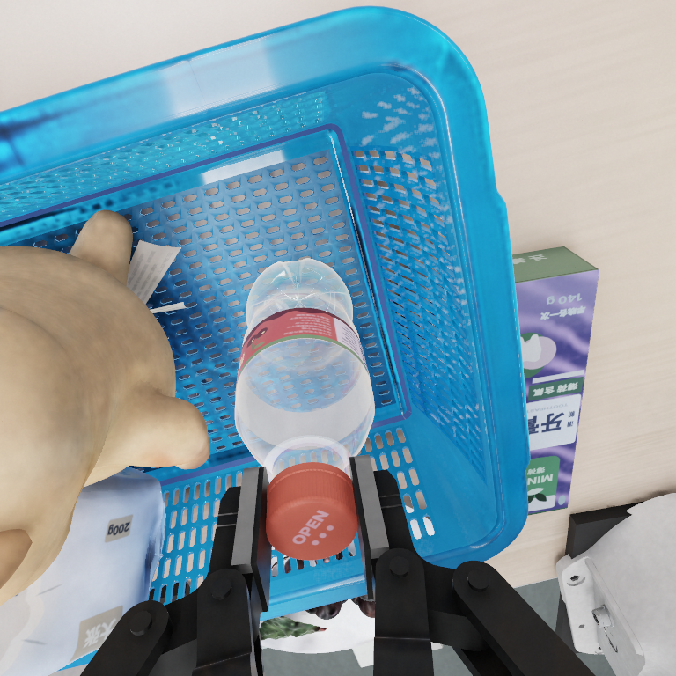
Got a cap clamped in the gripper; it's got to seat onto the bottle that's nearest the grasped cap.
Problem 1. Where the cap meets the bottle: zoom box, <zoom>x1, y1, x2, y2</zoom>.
<zoom>210, 390, 380, 560</zoom>
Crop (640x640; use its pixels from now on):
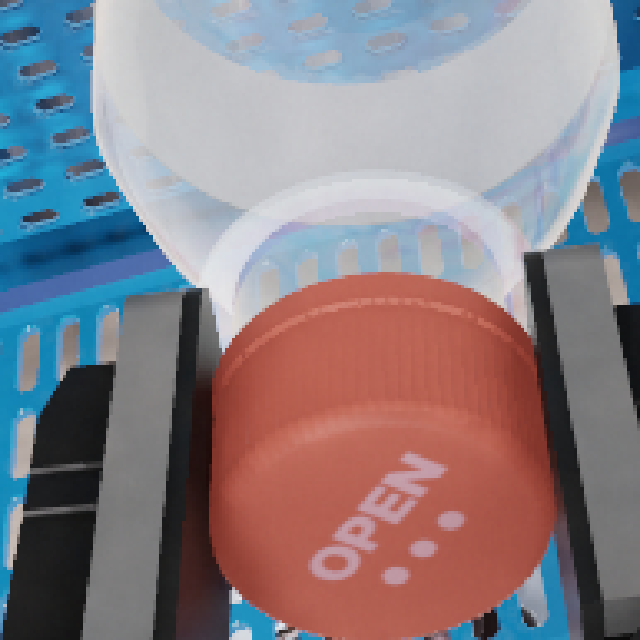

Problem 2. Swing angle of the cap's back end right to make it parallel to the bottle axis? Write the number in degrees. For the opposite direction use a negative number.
+0.6

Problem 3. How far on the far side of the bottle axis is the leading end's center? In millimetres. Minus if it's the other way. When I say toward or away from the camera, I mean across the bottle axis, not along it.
+0.2

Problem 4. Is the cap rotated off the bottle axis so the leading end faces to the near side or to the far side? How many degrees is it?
near side, 0.6°

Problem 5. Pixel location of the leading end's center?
(378, 394)

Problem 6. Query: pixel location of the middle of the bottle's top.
(370, 316)

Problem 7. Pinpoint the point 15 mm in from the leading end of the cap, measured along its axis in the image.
(384, 537)

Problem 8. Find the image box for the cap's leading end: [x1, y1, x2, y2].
[211, 270, 542, 507]

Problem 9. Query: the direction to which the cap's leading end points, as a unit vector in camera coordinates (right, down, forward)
[-0.08, -0.49, 0.87]

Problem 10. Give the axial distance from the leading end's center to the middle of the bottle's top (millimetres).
9.2 mm

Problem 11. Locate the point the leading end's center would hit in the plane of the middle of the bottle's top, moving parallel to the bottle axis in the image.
(374, 318)

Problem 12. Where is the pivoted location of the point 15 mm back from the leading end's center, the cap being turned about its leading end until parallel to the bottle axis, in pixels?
(386, 536)
